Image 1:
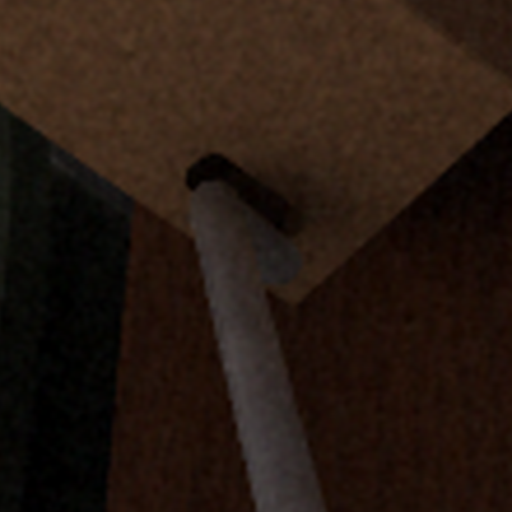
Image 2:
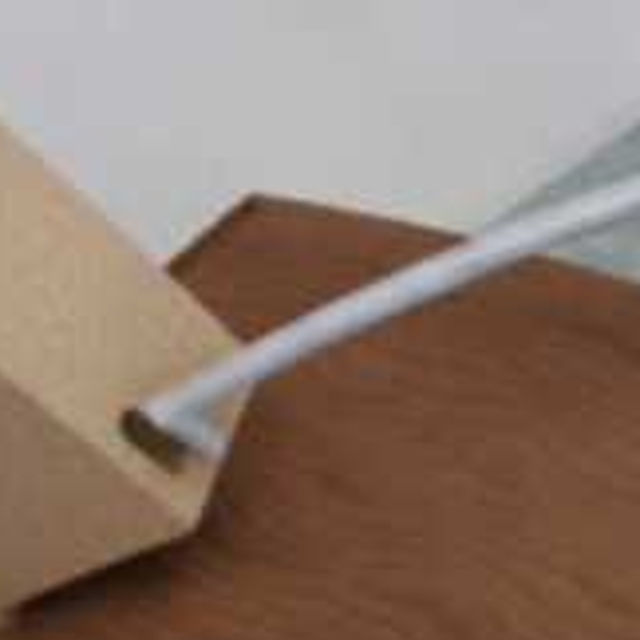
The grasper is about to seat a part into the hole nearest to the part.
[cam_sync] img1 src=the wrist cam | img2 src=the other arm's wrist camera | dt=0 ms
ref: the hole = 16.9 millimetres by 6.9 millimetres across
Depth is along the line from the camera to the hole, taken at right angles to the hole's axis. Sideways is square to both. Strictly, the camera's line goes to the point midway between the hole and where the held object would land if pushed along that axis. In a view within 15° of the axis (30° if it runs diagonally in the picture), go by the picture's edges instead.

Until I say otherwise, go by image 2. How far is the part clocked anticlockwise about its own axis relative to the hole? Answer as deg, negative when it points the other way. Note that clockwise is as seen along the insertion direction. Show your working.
Across its leading end, its midline runs from (147, 403) to (203, 461)
Matched to the hole, that would run from (147, 406) to (203, 458)
So it's rolled about 5° clockwise
Answer: -5

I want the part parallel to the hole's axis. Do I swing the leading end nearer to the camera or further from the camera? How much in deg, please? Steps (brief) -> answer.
If it were straight, the part would be seen about 51° from end-on
It's seen about 63° from end-on
Its tail end leans 63 - 51 = 12° further from the camera, so its leading end points nearer to the camera
Answer: 12° further
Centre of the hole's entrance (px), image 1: (245, 200)
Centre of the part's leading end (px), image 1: (242, 225)
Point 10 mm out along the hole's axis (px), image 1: (241, 247)
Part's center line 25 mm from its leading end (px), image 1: (268, 324)
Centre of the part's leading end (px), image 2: (175, 432)
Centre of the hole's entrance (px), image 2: (153, 442)
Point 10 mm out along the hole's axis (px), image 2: (196, 424)
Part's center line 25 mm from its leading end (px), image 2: (299, 367)
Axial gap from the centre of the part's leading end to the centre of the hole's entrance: 5.4 mm
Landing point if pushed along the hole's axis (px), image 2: (153, 442)
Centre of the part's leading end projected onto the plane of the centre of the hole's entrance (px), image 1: (244, 199)

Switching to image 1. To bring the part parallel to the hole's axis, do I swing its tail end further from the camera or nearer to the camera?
Further

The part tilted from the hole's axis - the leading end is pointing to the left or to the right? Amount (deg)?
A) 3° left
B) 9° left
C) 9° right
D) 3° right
B
